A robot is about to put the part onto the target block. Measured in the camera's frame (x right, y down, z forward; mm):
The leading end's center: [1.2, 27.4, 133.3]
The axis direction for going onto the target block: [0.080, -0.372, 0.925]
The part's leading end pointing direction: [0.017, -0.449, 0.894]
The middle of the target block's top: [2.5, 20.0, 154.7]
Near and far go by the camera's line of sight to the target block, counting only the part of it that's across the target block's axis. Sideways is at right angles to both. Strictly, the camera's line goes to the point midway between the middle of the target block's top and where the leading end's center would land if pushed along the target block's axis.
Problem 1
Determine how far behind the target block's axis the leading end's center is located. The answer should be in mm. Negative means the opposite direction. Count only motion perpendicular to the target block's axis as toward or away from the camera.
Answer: -1

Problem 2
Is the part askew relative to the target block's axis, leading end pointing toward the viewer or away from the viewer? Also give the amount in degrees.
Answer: Toward, 4°

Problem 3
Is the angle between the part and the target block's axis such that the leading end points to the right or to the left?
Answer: Left

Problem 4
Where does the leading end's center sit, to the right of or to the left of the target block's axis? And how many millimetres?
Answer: 0 mm
